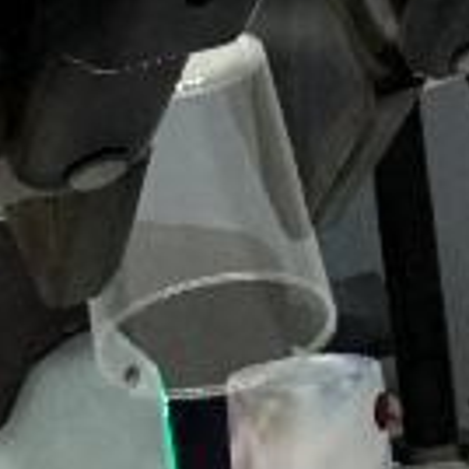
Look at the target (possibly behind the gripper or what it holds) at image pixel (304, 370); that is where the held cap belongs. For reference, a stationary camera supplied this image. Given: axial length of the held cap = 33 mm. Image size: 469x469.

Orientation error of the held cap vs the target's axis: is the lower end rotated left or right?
right

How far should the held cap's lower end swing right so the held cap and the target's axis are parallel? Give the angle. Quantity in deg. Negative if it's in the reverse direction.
-4.3

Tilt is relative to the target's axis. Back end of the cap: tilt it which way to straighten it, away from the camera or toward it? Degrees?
Away from the camera, 18.0°

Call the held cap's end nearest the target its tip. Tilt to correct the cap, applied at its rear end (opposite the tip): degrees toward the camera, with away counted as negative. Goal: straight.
-18.0°

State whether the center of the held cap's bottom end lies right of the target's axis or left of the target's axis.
left
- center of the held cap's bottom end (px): [216, 334]
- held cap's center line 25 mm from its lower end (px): [177, 128]
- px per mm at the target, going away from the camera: 1.8
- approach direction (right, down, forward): [0.09, 1.00, 0.03]
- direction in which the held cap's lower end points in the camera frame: [0.11, 0.93, 0.34]
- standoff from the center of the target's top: 4.6 mm
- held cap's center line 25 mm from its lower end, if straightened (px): [196, 113]
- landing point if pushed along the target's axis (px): [220, 375]
